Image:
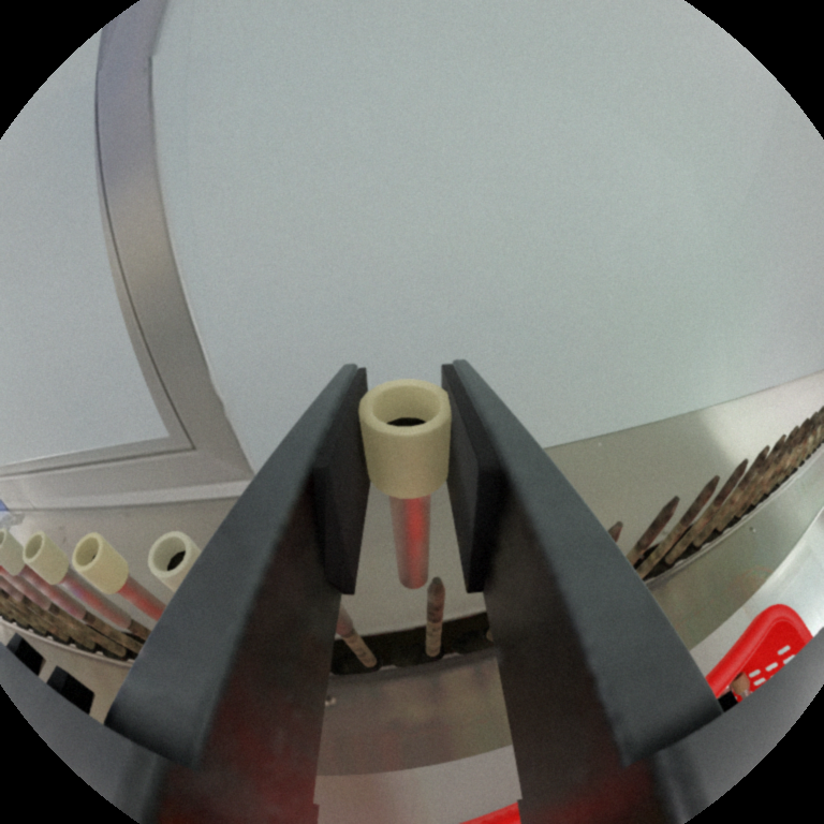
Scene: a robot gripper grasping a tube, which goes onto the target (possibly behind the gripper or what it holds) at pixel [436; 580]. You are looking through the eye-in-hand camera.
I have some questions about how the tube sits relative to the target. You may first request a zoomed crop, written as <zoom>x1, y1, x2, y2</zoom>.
<zoom>370, 510, 480, 620</zoom>
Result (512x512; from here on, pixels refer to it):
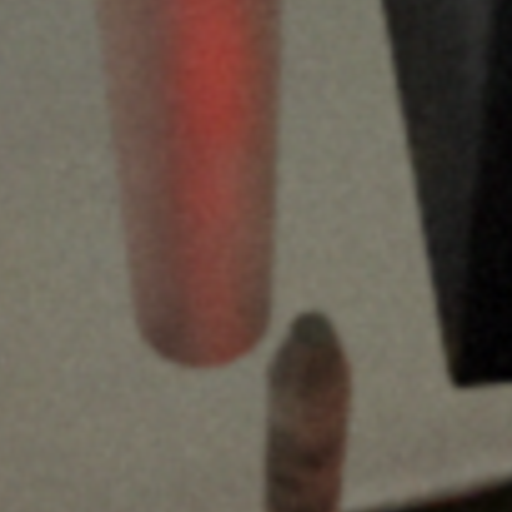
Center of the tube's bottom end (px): (202, 307)
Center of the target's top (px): (311, 329)
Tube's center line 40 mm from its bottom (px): (191, 61)
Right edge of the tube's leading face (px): (272, 307)
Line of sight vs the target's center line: 25 degrees
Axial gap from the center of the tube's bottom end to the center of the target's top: 12.9 mm
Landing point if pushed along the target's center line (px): (207, 363)
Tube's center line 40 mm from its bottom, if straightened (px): (182, 60)
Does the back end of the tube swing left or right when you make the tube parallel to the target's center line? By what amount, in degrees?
Left, 1 degree
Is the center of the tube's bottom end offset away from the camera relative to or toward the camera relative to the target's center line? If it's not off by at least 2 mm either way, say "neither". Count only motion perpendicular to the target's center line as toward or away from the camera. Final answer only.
Toward
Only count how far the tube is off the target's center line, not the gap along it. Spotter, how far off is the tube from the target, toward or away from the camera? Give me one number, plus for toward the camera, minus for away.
+3.5 mm
